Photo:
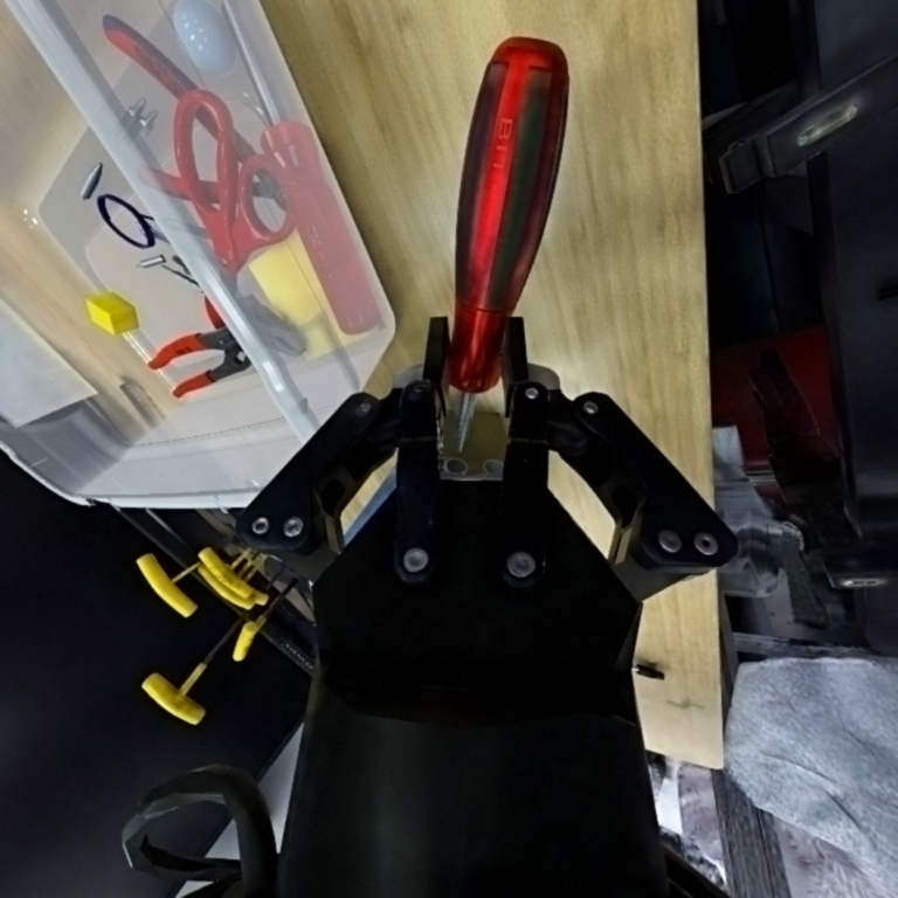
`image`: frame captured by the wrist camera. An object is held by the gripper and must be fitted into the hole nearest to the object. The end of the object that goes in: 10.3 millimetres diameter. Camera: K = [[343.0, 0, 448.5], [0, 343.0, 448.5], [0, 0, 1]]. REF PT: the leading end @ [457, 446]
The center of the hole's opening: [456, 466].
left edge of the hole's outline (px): [446, 464]
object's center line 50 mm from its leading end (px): [470, 379]
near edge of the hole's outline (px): [454, 473]
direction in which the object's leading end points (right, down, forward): [-0.11, 0.68, 0.72]
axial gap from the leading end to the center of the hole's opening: 11 mm
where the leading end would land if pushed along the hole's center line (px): [454, 459]
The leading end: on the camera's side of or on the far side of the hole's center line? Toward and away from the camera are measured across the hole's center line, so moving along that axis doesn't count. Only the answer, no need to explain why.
far side
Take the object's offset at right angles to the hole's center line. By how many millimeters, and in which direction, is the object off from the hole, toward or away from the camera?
7 mm away from the camera
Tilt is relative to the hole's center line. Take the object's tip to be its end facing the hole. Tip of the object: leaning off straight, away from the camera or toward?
Away
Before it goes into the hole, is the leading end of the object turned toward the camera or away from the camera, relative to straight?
away
